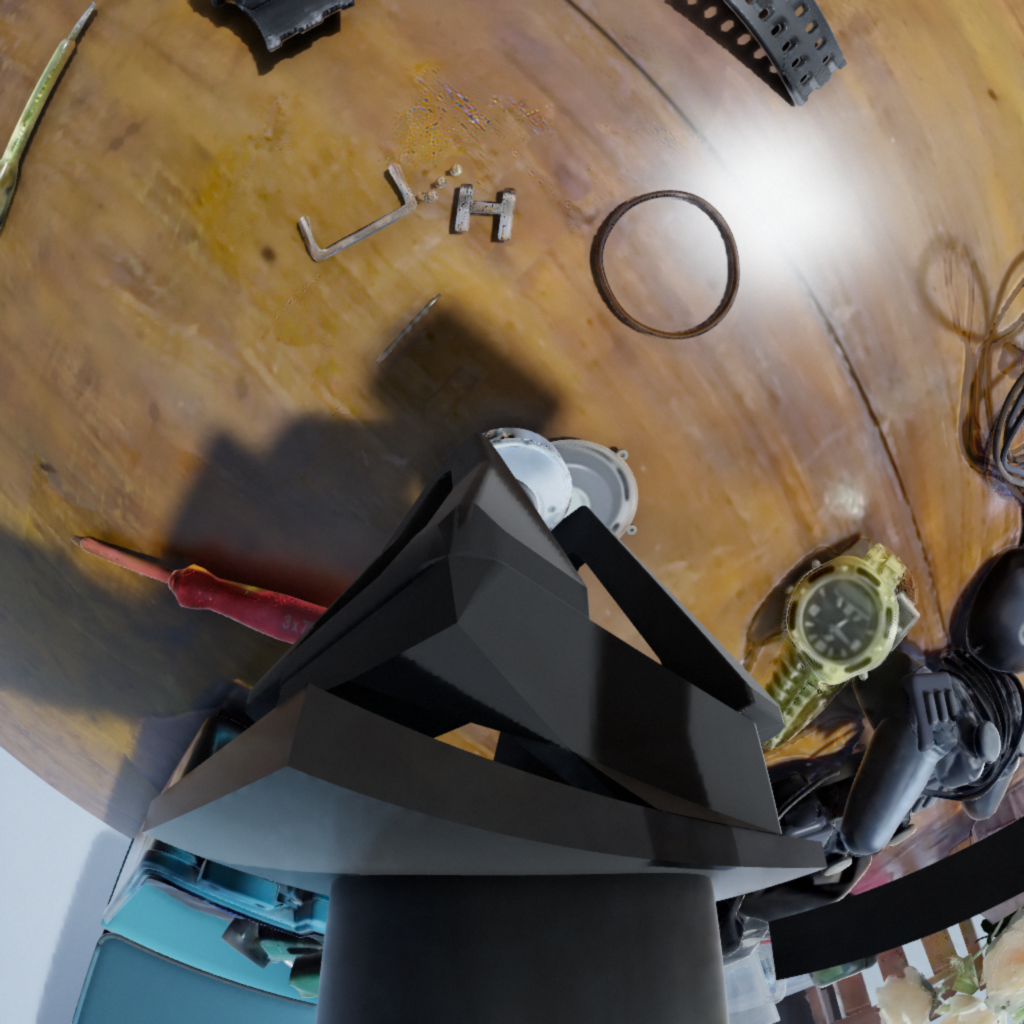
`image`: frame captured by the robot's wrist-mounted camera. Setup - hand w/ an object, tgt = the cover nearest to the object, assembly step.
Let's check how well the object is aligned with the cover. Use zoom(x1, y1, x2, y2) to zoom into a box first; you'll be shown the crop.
zoom(160, 250, 690, 780)
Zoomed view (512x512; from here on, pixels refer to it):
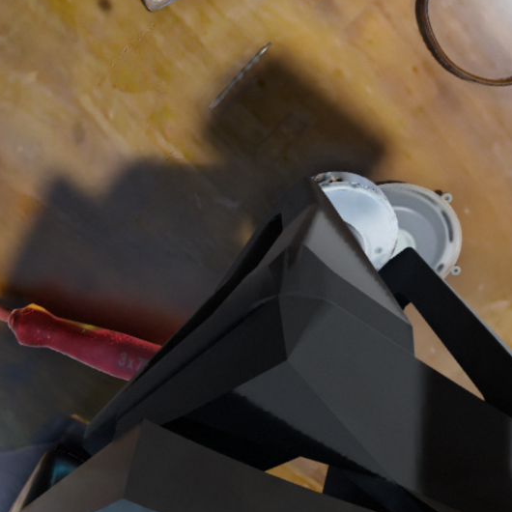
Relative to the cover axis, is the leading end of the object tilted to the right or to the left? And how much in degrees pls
7° left
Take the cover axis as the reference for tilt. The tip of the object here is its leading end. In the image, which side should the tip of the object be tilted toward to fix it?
Right
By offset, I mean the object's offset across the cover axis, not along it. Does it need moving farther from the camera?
Yes.
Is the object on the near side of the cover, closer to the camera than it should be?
Yes
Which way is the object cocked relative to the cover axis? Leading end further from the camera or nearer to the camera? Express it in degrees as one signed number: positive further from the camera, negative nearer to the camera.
-3
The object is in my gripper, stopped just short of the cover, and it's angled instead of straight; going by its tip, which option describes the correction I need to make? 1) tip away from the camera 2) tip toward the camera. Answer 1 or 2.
1
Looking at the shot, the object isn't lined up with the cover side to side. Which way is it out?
Left
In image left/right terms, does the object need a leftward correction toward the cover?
No
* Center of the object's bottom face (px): [334, 227]
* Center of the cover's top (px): [392, 250]
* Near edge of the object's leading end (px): [324, 172]
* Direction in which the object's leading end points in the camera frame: [-0.16, -0.51, 0.84]
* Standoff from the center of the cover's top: 0.0039 m
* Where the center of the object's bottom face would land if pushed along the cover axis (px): [334, 221]
